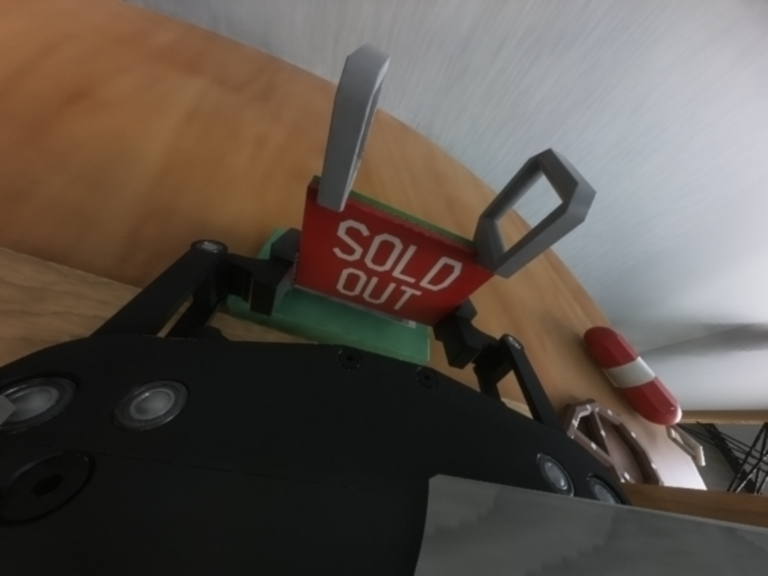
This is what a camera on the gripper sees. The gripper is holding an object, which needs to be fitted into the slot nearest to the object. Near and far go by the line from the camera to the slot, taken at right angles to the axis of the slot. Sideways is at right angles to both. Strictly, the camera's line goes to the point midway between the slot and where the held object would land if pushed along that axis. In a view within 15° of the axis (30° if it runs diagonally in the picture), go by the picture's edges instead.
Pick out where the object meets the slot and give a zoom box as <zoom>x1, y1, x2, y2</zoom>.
<zoom>130, 30, 480, 380</zoom>
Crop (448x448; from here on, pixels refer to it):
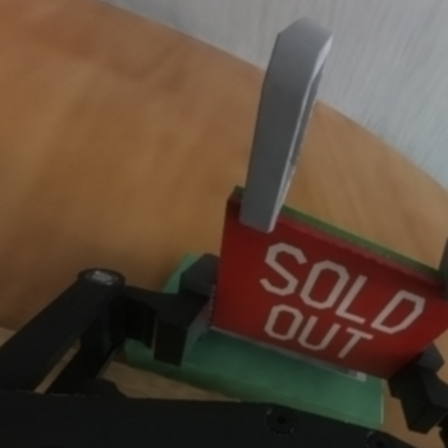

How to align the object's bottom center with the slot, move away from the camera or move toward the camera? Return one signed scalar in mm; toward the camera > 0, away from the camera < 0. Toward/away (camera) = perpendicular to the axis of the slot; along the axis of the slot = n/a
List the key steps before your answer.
Bottom at (305, 347), slot at (281, 344)
Gap along the axis ≈ 8.3 mm
Pushed straight in, it lands at (297, 359)
Its miss has a component of 4.8 px toward the camera
Scale that way ≈ 2.45 px/mm
Offset = 4.8 / 2.45 = 2.0 mm
=> -2.0

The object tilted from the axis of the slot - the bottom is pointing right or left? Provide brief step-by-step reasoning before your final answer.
Bottom at (305, 347)
50 mm back along its center line: (387, 216)
If it were straight, that would be at (395, 221)
The difference has a component of 9.8 px left
At about 5.22 px/mm, that's 9.8 / 5.22 = 1.9 mm
Its top leans asin(1.9 / 50) = 2° that way, so its bottom points right
=> right

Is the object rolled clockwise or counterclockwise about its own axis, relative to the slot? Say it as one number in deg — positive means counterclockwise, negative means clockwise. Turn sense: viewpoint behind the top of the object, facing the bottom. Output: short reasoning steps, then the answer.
Across its bottom, its midline runs from (214, 318) to (385, 372)
Matched to the slot, that would run from (214, 317) to (385, 373)
So it's rolled about 1° counterclockwise
=> +1

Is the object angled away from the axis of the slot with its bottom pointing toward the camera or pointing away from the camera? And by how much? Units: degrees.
0 degrees

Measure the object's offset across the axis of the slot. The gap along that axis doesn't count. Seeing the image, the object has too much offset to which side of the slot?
The right

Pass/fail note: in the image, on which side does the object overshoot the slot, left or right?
Right

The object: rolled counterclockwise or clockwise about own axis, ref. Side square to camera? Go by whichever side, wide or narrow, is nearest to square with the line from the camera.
counterclockwise

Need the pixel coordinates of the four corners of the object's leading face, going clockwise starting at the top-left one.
(217, 311), (385, 365), (385, 380), (210, 326)

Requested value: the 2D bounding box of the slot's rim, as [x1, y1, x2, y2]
[190, 306, 357, 378]

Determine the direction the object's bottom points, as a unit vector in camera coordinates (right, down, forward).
[-0.36, 0.55, 0.75]

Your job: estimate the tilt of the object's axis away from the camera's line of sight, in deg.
36 degrees

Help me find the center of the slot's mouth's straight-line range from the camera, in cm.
10.2 cm

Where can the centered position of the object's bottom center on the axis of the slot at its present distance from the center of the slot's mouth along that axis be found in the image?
(289, 331)
